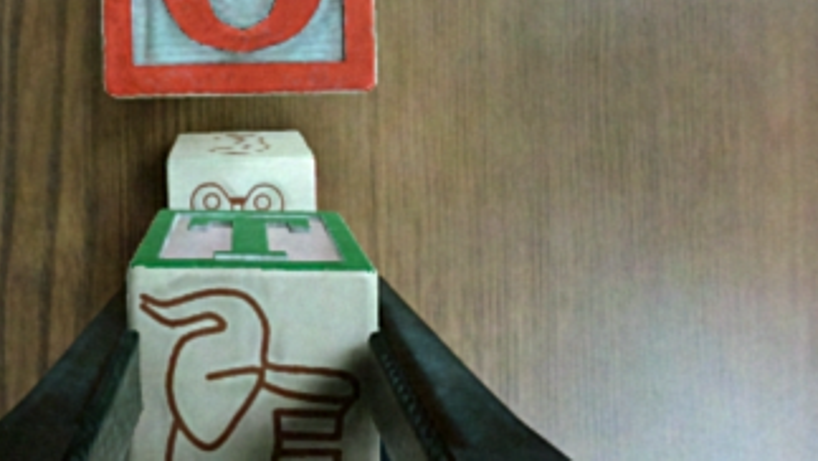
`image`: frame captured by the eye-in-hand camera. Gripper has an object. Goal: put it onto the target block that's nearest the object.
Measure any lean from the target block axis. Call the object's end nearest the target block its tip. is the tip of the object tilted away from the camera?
yes
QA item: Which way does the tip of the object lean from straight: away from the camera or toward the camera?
The tip leans 4.2° away from the camera.
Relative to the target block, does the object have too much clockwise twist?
Yes.
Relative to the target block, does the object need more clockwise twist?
No.
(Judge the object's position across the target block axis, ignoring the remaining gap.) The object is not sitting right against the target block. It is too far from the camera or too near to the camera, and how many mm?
Too far from the camera, by 2.8 mm.
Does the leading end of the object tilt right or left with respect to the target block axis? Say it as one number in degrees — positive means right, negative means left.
0.9
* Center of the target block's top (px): (242, 232)
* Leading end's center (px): (248, 304)
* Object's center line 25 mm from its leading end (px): (250, 382)
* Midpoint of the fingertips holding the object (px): (249, 313)
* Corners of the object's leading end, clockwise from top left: (158, 207), (339, 210), (342, 405), (156, 399)
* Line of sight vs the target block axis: 18.7°
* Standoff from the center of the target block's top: 25.5 mm
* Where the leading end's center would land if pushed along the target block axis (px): (244, 246)
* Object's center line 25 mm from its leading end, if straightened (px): (255, 397)
